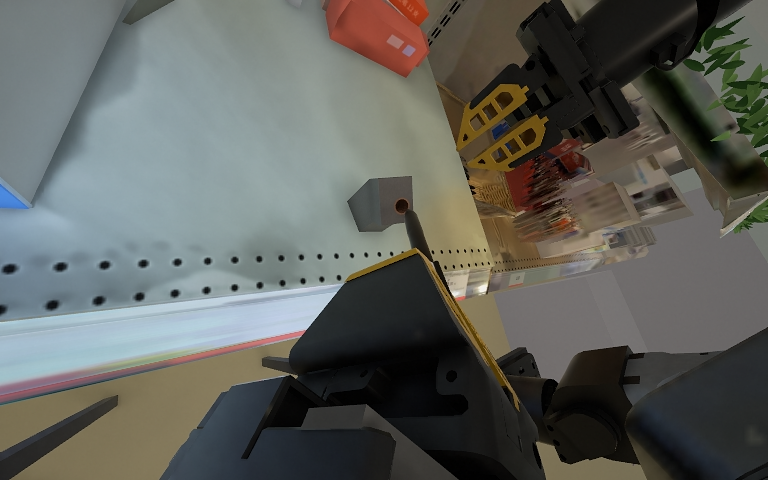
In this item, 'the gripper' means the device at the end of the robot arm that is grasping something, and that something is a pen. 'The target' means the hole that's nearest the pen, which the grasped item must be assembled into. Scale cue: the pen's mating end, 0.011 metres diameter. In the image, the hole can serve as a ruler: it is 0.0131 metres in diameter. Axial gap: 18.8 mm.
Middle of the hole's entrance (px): (401, 206)
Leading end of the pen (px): (408, 210)
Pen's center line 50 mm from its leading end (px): (416, 234)
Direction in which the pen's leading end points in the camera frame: [-0.02, -0.44, 0.90]
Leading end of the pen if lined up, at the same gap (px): (410, 208)
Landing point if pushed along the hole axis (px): (400, 208)

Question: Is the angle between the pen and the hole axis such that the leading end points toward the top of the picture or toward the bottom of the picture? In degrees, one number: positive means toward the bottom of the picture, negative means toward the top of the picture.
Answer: -17.2

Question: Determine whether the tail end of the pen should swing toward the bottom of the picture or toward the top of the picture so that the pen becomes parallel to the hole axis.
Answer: Up

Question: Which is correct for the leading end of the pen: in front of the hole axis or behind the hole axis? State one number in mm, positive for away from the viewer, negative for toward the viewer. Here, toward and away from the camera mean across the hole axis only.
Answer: -1

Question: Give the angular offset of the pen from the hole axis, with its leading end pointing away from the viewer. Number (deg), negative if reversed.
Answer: +14.4

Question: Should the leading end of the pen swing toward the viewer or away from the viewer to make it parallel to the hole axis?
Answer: Toward
